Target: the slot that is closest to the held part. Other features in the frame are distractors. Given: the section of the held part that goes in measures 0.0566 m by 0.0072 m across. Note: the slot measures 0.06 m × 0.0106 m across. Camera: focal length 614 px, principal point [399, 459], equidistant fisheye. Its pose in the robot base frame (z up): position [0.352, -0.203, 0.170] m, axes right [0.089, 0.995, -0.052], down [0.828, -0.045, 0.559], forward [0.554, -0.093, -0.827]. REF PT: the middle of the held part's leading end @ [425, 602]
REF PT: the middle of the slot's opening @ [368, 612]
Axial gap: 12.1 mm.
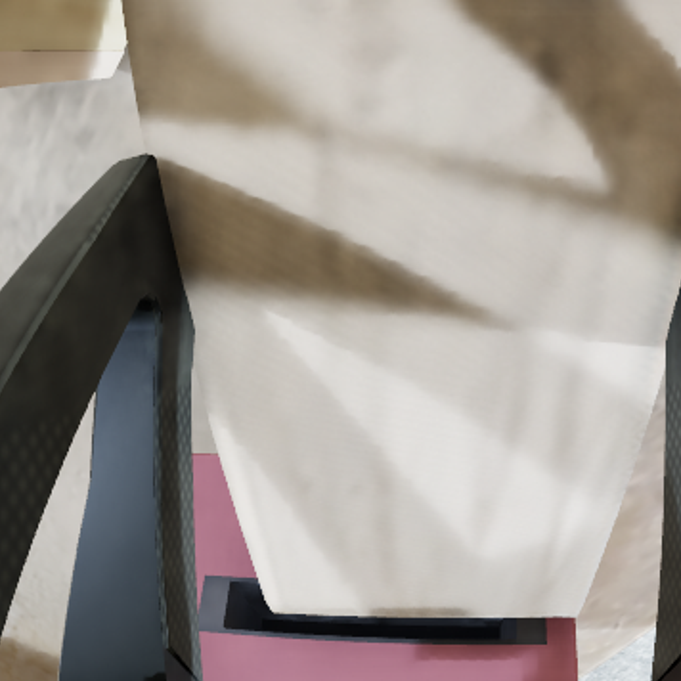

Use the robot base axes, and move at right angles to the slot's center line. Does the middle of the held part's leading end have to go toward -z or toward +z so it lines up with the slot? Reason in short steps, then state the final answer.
Move to the right ≈ -11.2 mm, along [-0.01, 0.99, -0.17]
Move away from the viewer ≈ 3.5 mm, along [-0.43, -0.16, -0.89]
z: -11.2 × -0.17 + 3.5 × -0.89 = -1.2 mm
Answer: -z
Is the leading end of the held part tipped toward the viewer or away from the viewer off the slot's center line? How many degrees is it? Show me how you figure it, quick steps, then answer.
If it were straight, the held part would be seen about 17° from end-on
It's seen about 34° from end-on
Its rear end leans 34 - 17 = 17° away from the viewer, so its leading end points toward the viewer
Answer: Toward, 17 degrees
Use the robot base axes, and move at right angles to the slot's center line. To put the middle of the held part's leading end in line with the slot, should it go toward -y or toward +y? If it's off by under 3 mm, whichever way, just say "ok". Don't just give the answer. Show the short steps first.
Move to the right ≈ -11.2 mm, along [-0.01, 0.99, -0.17]
Move away from the viewer ≈ 3.5 mm, along [-0.43, -0.16, -0.89]
y: -11.2 × 0.99 + 3.5 × -0.16 = -11.6 mm
Answer: -y
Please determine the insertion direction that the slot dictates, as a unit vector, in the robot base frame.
[0.90, -0.06, -0.43]
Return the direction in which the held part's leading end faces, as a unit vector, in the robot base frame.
[0.98, -0.08, -0.16]
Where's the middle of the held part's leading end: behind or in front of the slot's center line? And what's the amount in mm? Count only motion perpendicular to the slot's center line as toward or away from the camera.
In front, 3.5 mm
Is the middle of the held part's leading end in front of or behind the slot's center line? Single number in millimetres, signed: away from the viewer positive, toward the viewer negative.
-3.5
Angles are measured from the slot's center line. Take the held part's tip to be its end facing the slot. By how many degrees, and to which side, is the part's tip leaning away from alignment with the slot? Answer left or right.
4 degrees, left
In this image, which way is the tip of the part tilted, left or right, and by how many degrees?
Left, 4 degrees
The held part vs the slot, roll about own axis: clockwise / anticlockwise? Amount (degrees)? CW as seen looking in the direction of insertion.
Anticlockwise, 1 degree
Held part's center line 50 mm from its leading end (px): [430, 374]
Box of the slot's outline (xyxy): [222, 581, 517, 639]
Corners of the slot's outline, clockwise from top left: [229, 581], [515, 589], [517, 639], [222, 628]
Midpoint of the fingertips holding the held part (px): [431, 165]
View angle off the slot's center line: 17 degrees
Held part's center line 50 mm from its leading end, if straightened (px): [425, 464]
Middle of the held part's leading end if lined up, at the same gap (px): [362, 593]
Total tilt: 16 degrees
